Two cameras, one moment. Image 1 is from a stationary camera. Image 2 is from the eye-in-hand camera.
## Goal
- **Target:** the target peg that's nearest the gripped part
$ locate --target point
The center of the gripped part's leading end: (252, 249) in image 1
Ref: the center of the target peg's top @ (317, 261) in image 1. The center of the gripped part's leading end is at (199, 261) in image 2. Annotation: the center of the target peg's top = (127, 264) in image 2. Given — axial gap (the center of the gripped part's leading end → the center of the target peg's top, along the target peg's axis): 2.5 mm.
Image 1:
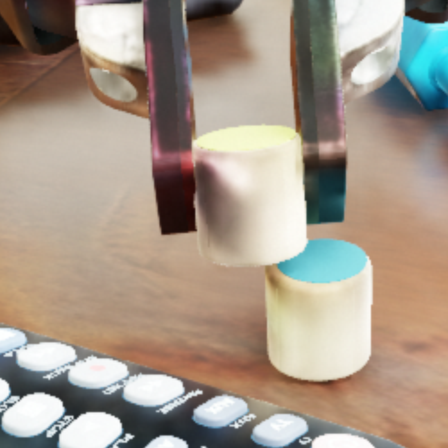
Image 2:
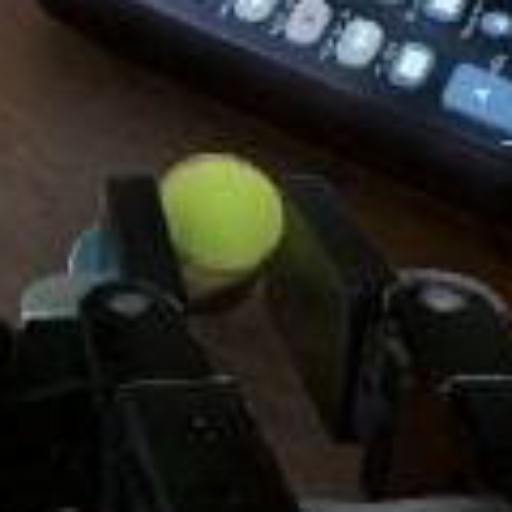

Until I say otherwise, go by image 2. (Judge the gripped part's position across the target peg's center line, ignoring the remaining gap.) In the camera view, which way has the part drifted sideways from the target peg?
To the right
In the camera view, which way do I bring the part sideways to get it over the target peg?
To the left
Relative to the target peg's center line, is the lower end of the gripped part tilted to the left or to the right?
left
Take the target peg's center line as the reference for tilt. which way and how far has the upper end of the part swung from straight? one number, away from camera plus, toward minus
-8°
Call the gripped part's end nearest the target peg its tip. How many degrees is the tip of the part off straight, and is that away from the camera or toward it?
8°, away from the camera
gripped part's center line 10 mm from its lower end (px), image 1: (249, 193)
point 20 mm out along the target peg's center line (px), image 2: (137, 194)
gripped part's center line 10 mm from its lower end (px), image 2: (210, 235)
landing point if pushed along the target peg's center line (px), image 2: (197, 269)
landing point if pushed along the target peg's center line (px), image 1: (253, 262)
